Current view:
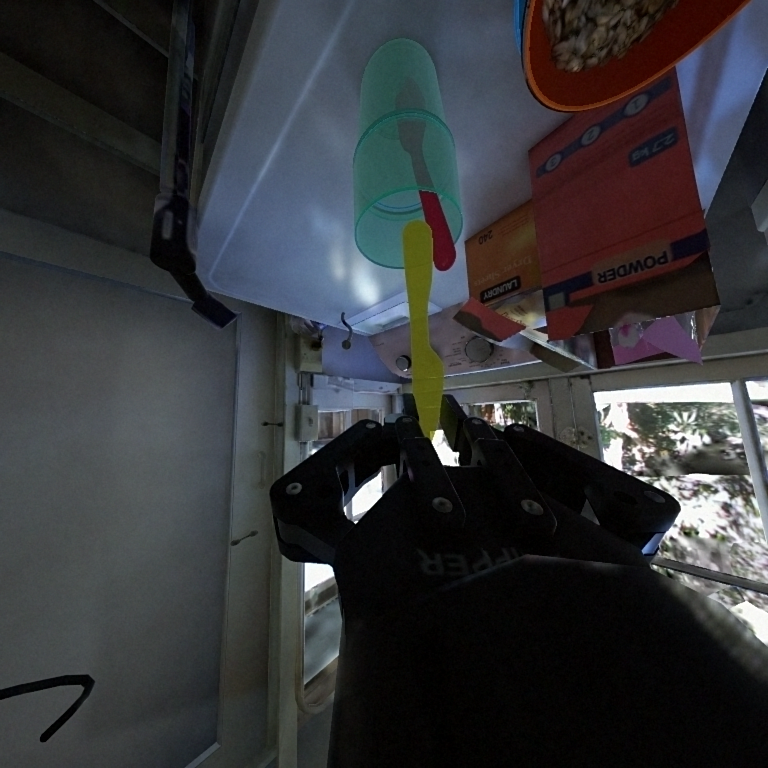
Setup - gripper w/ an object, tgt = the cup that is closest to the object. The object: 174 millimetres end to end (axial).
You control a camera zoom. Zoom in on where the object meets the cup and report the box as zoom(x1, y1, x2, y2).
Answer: zoom(310, 60, 590, 340)
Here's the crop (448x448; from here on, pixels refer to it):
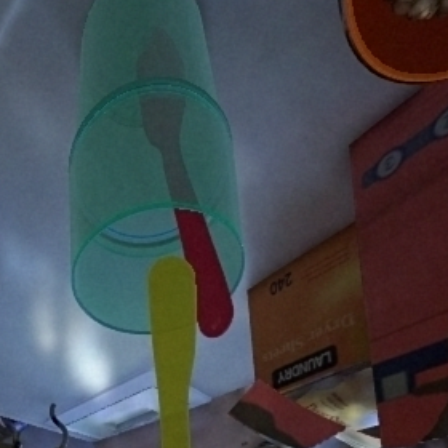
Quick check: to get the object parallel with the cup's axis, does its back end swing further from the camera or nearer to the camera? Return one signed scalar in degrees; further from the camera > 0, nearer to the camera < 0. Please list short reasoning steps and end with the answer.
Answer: If it were straight, the object would be seen about 49° from end-on
It's seen about 54° from end-on
Its back end leans 54 - 49 = 5° further from the camera, so its leading end points nearer to the camera
So: -5
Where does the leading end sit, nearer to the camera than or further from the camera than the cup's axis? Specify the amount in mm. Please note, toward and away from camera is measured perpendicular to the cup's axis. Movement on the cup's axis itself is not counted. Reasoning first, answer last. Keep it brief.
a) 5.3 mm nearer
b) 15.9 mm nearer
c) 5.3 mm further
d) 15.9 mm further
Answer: Leading end at [170, 256], cup at [156, 283]
Gap along the axis ≈ 0.3 mm
Pushed straight in, it lands at [170, 256]
Its miss has a component of 25.0 px nearer to the camera
Scale that way ≈ 1.57 px/mm
Offset = 25.0 / 1.57 = 15.9 mm
So: b
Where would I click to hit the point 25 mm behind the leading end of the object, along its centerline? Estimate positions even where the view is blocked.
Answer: [172, 309]
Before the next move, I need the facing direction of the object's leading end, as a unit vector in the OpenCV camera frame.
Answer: [-0.03, -1.00, 0.06]
